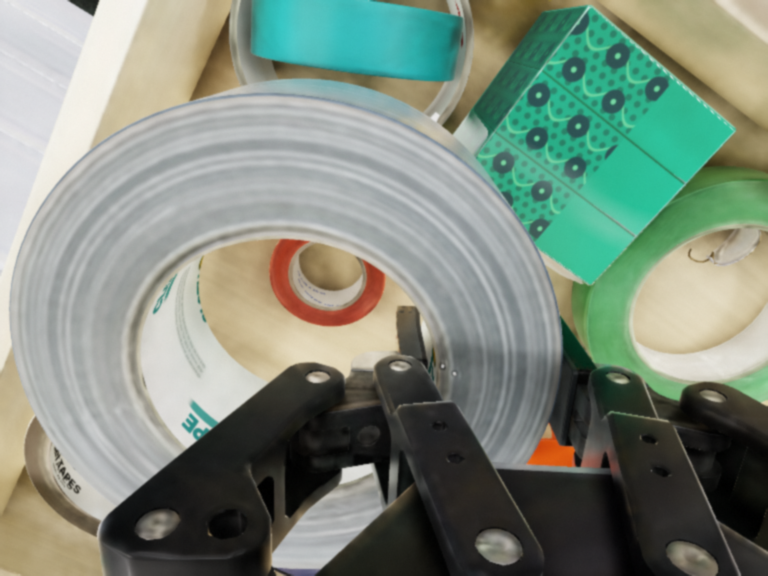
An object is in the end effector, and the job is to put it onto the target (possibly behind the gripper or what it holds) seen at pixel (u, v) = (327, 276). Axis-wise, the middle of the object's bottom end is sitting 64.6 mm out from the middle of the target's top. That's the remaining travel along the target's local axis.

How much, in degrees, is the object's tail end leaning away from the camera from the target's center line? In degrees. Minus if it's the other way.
-1
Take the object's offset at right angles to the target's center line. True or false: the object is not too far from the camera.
True
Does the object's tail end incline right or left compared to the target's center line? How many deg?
Right, 1 degree
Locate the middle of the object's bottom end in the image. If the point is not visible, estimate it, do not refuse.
(312, 298)
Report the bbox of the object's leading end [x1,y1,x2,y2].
[102, 79, 522, 460]
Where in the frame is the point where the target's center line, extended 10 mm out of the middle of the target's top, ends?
(324, 286)
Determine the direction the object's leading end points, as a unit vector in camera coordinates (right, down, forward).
[0.02, -0.41, 0.91]
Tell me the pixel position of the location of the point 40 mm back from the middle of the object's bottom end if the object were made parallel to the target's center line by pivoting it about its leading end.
(291, 363)
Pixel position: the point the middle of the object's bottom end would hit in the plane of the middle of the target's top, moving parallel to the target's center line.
(334, 233)
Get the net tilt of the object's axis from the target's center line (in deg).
2 degrees
